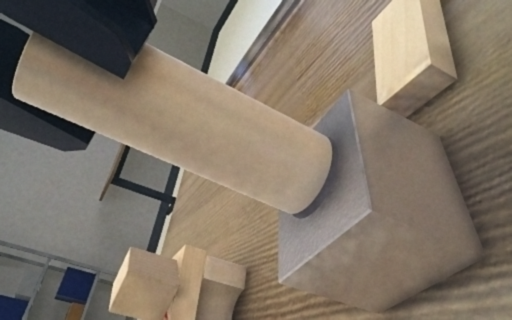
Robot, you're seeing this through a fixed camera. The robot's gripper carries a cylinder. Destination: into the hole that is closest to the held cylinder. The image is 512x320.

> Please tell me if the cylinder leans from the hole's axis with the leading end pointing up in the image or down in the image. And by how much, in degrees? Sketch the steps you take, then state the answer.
Leading end at [304, 173]
50 mm back along its center line: [173, 111]
If it were straight, that would be at [170, 117]
The difference has a component of 7.1 px up in the image
At about 3.23 px/mm, that's 7.1 / 3.23 = 2.2 mm
Its rear end leans asin(2.2 / 50) = 3° that way, so its leading end points down in the image
Answer: down, 3 deg
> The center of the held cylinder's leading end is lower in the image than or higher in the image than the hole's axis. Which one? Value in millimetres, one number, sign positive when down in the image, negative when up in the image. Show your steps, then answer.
Leading end at [304, 173], hole at [311, 177]
Gap along the axis ≈ 3.1 mm
Pushed straight in, it lands at [312, 176]
Its miss has a component of 0.5 px up in the image
Scale that way ≈ 2.83 px/mm
Offset = 0.5 / 2.83 = 0.2 mm
Answer: -0.2
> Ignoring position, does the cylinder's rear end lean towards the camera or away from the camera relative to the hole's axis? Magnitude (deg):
towards, 2 deg
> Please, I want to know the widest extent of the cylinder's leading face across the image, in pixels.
85 px
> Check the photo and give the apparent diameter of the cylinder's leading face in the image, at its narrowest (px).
40 px
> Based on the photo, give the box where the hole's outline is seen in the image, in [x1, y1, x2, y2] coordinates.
[288, 136, 338, 218]
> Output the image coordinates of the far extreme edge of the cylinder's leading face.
[288, 166]
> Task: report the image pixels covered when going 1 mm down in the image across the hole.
2.8
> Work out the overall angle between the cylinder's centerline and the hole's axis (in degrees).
3 deg
